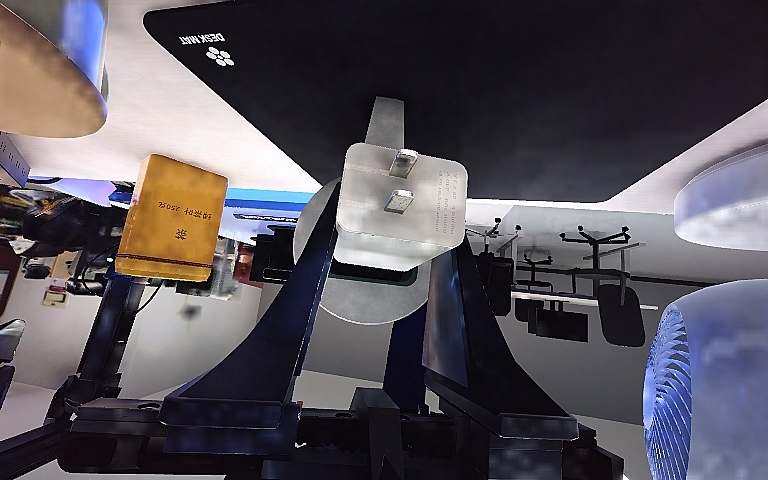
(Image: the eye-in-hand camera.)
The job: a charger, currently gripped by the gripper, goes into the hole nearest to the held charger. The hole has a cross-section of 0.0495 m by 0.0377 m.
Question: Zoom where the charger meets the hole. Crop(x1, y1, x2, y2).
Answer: crop(310, 140, 500, 330)
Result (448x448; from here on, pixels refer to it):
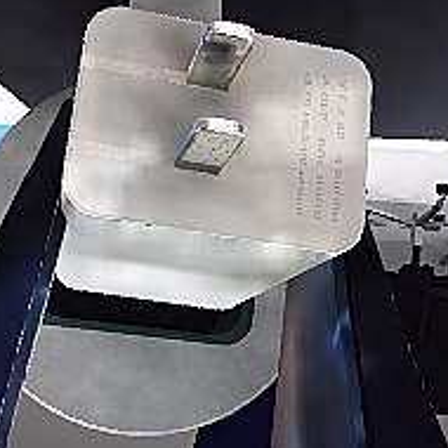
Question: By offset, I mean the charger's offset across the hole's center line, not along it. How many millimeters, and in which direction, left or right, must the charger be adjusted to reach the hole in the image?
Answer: 1 mm, left
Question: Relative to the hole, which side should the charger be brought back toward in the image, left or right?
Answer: Left
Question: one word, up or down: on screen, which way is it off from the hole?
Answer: up
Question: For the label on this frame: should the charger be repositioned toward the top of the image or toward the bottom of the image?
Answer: Bottom
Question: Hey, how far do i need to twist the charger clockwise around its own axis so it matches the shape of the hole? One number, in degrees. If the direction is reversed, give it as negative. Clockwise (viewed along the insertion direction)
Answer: -1
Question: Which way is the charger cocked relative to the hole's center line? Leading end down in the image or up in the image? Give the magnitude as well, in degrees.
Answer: Down, 4 deg
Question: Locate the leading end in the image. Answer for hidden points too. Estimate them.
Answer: (156, 232)
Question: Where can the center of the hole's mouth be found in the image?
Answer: (147, 247)
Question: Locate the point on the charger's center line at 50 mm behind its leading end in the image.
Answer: (203, 163)
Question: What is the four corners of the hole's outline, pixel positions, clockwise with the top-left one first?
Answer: (55, 156), (255, 184), (241, 338), (32, 313)
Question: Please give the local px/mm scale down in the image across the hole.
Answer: 4.1
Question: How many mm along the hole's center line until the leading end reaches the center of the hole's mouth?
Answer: Can't tell exactly when looking along the axis: probably 0 to 10 mm. A look from the side would settle it.
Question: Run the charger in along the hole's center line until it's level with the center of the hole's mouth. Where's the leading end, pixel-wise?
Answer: (153, 237)
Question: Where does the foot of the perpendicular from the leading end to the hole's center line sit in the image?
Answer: (150, 242)
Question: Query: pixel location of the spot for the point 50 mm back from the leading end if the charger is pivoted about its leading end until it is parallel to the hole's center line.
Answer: (185, 182)
